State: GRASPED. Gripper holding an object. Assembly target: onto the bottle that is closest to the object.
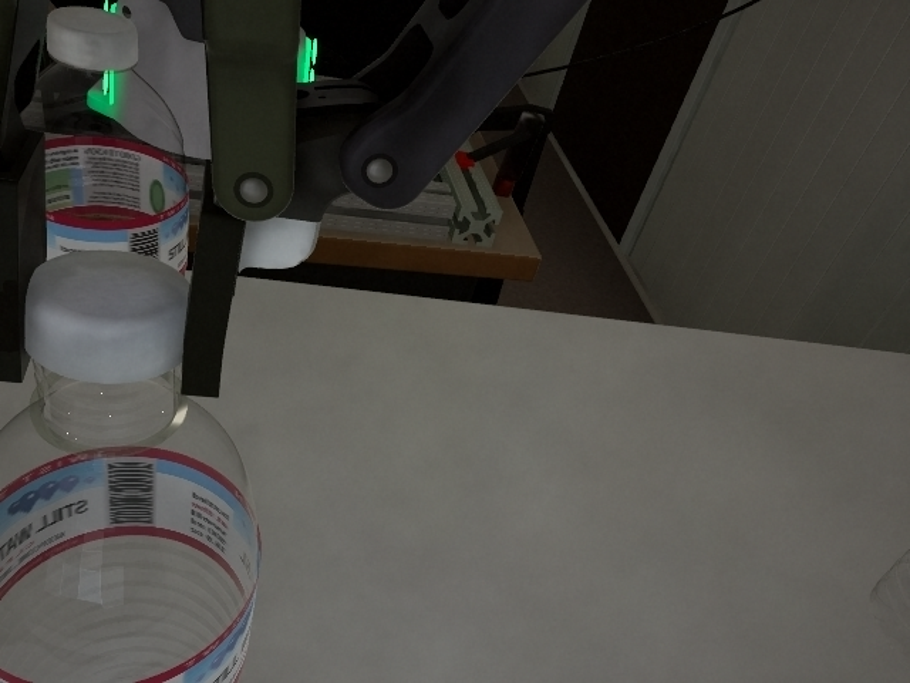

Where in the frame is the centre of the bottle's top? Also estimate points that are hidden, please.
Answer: [110, 362]
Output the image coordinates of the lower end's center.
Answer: [111, 338]
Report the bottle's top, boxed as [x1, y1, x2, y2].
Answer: [41, 323, 175, 404]
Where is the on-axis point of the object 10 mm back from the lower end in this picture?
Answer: [112, 291]
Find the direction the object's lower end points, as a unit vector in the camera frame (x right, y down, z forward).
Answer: [-0.26, 0.83, 0.50]
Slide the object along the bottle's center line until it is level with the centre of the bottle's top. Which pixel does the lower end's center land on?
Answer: [111, 354]
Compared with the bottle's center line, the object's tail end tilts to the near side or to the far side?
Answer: far side
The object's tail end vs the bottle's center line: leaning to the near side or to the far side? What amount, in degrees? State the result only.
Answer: far side, 5.8°
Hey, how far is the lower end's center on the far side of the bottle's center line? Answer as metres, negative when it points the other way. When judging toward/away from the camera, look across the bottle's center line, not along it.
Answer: 0.0022
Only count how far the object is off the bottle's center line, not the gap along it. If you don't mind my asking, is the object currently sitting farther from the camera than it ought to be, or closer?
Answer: farther
